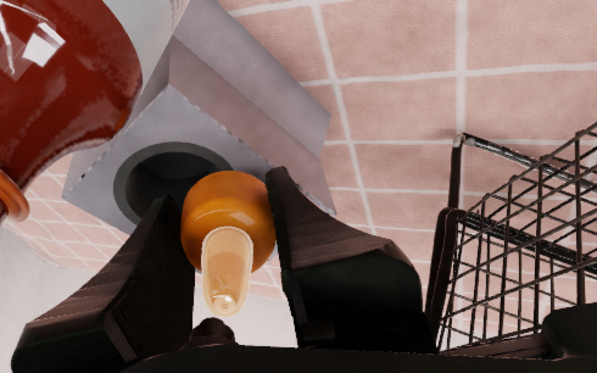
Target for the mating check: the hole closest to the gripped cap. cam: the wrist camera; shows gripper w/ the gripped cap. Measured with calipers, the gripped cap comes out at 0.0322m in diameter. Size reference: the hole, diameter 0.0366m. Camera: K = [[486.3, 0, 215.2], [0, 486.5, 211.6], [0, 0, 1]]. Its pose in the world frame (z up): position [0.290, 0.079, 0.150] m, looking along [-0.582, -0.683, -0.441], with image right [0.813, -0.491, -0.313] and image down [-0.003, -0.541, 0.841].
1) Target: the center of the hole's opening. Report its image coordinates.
(176, 193)
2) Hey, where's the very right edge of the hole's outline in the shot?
(228, 191)
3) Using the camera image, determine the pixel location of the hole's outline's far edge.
(179, 229)
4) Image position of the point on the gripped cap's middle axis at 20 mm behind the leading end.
(229, 244)
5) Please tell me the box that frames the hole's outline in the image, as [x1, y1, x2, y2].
[124, 151, 228, 228]
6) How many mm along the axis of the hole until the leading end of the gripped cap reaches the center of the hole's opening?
9 mm
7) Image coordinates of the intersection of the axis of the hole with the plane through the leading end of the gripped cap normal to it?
(176, 210)
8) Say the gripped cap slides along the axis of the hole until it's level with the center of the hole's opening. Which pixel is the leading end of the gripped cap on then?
(227, 194)
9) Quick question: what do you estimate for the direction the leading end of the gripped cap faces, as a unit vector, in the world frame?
[-0.48, -0.34, -0.81]
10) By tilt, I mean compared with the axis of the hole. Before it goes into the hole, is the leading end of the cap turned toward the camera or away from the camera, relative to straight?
away
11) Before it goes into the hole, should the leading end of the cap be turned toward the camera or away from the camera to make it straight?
toward
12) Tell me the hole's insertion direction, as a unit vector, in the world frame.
[-0.45, -0.09, -0.89]
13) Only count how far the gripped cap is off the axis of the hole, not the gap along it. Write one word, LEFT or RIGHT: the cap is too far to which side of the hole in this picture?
RIGHT
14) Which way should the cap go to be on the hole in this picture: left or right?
left
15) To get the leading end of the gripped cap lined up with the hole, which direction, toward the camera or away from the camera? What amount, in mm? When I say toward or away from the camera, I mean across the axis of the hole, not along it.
Toward, 2 mm
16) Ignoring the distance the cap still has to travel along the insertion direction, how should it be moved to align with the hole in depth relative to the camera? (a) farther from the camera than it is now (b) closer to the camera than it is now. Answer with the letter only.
b
